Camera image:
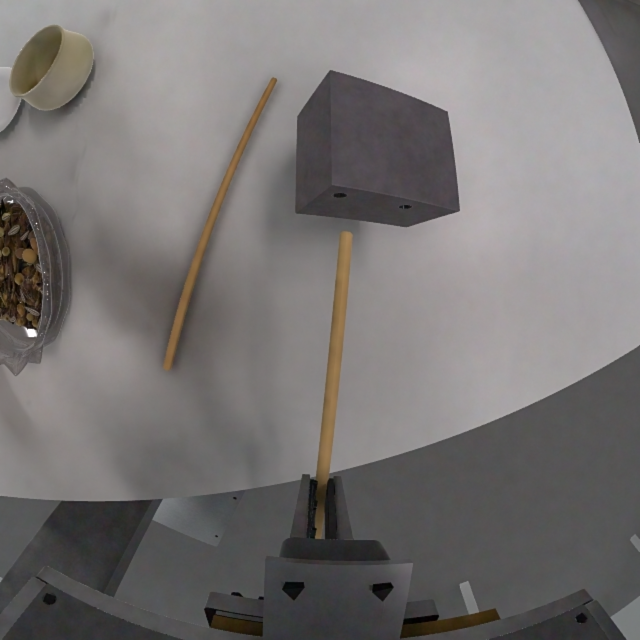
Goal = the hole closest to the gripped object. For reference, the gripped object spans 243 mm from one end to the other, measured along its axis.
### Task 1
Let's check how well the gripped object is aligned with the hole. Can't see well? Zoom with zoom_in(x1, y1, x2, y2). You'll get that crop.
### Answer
zoom_in(270, 150, 430, 310)
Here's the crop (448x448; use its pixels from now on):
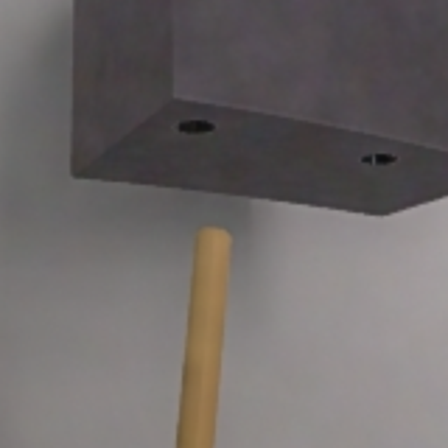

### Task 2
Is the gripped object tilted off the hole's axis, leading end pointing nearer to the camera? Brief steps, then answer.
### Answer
If it were straight, the gripped object would be seen about 77° from end-on
It's seen about 88° from end-on
Its back end leans 88 - 77 = 11° further from the camera, so its leading end points nearer to the camera
So: Yes

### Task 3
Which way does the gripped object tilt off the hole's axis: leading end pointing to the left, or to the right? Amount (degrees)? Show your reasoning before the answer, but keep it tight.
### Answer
Leading end at [214, 228]
20 mm back along its center line: [201, 375]
If it were straight, that would be at [215, 377]
The difference has a component of 13.8 px to the left
At about 7.49 px/mm, that's 13.8 / 7.49 = 1.8 mm
Its back end leans asin(1.8 / 20) = 5° that way, so its leading end points to the right
So: 5° right

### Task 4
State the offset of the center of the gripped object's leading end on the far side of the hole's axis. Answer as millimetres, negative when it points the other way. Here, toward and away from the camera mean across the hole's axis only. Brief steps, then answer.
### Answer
Leading end at [214, 228], hole at [195, 127]
Gap along the axis ≈ 16.8 mm
Pushed straight in, it lands at [212, 110]
Its miss has a component of 16.2 px nearer to the camera
Scale that way ≈ 2.33 px/mm
Offset = 16.2 / 2.33 = 7.0 mm
So: -7.0

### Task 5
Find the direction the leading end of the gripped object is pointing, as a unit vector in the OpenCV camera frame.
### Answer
[0.08, -0.97, -0.24]

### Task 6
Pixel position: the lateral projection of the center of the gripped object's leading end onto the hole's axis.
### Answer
[196, 239]
